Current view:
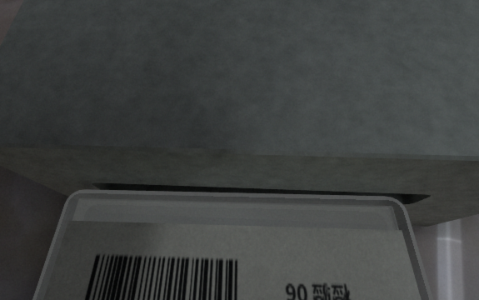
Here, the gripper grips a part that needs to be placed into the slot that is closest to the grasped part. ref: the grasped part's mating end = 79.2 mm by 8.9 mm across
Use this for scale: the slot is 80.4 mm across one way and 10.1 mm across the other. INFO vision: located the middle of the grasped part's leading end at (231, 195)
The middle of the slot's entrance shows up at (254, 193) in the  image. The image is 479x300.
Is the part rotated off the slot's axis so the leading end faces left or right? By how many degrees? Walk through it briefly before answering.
Leading end at (231, 195)
10 mm back along its center line: (230, 238)
If it were straight, that would be at (230, 238)
The difference has a component of 0.4 px right
At about 4.34 px/mm, that's 0.4 / 4.34 = 0.1 mm
Its back end leans asin(0.1 / 10) = 1° that way, so its leading end points left
Answer: 1° left

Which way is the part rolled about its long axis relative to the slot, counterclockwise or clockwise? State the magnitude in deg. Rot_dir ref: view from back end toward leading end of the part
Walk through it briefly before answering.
Across its leading end, its midline runs from (81, 191) to (392, 200)
Matched to the slot, that would run from (81, 191) to (392, 200)
So it's rolled about 0°
Answer: 0°

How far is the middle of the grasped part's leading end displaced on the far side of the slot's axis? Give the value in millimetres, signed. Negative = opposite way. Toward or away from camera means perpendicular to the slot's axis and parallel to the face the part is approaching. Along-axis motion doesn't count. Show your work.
Leading end at (231, 195), slot at (254, 193)
Gap along the axis ≈ 0.9 mm
Pushed straight in, it lands at (231, 192)
Its miss has a component of 0.8 px toward the camera
Scale that way ≈ 1.02 px/mm
Offset = 0.8 / 1.02 = 0.8 mm
Answer: -0.8

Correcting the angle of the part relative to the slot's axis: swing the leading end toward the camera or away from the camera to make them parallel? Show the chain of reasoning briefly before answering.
Leading end at (231, 195)
10 mm back along its center line: (230, 238)
If it were straight, that would be at (230, 238)
The difference has a component of 0.5 px toward the camera
At about 0.51 px/mm, that's 0.5 / 0.51 = 1.0 mm
Its back end leans asin(1.0 / 10) = 6° that way, so its leading end points away from the camera
Answer: Toward
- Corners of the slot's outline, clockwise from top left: (88, 182), (434, 194), (410, 204), (106, 193)
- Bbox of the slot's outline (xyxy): [88, 182, 434, 204]
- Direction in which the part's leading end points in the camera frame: [0.04, -0.85, 0.52]
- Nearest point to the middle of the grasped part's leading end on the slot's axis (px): (254, 197)
